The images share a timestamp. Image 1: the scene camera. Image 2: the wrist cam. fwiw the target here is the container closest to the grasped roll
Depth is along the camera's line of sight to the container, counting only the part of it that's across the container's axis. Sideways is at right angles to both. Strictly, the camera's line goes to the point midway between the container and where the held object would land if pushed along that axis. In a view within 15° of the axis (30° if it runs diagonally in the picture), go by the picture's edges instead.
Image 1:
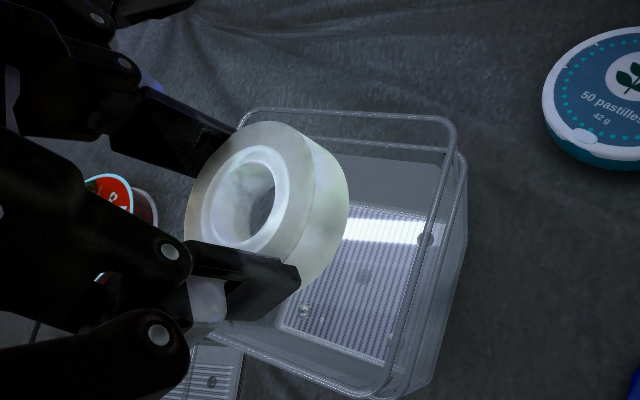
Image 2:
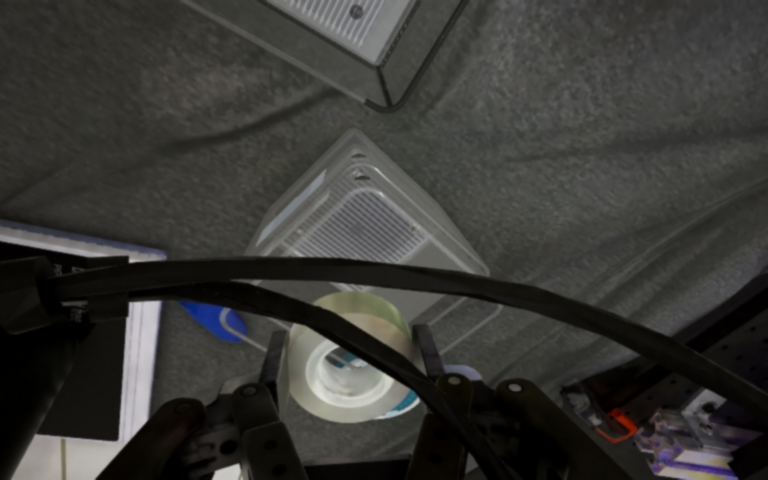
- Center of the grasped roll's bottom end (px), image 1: x=281, y=217
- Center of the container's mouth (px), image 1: x=297, y=221
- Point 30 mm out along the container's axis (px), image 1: x=254, y=186
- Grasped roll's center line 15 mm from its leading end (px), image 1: x=250, y=204
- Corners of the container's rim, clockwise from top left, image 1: x=248, y=108, x=455, y=120, x=374, y=399, x=157, y=310
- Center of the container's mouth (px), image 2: x=365, y=313
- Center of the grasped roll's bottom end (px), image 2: x=350, y=345
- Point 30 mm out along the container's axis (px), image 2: x=370, y=362
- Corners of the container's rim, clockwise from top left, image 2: x=217, y=322, x=365, y=184, x=505, y=306, x=365, y=405
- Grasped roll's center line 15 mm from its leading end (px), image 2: x=351, y=366
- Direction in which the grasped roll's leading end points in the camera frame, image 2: [-0.09, -0.38, 0.92]
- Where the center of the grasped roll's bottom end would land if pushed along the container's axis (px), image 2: x=348, y=316
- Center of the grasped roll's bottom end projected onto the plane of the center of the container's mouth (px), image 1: x=305, y=236
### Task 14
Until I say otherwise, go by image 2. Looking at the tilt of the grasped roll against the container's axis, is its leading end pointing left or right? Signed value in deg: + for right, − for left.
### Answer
0
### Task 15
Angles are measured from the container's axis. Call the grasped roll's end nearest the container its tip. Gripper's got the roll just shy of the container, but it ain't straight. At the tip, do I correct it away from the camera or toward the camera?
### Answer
Toward
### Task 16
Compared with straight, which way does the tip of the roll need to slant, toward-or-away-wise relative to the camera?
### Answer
Toward the camera
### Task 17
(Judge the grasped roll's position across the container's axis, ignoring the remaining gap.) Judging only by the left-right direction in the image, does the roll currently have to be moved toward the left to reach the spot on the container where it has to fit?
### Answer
No
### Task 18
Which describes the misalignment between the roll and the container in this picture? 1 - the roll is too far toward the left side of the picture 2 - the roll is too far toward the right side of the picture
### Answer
1
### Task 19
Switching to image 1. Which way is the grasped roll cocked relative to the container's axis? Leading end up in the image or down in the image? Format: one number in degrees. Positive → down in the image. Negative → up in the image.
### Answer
-11
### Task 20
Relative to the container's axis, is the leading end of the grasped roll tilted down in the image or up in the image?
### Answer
Up
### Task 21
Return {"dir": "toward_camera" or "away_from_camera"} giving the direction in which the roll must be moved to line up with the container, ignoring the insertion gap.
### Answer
{"dir": "away_from_camera"}
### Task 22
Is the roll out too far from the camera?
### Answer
No
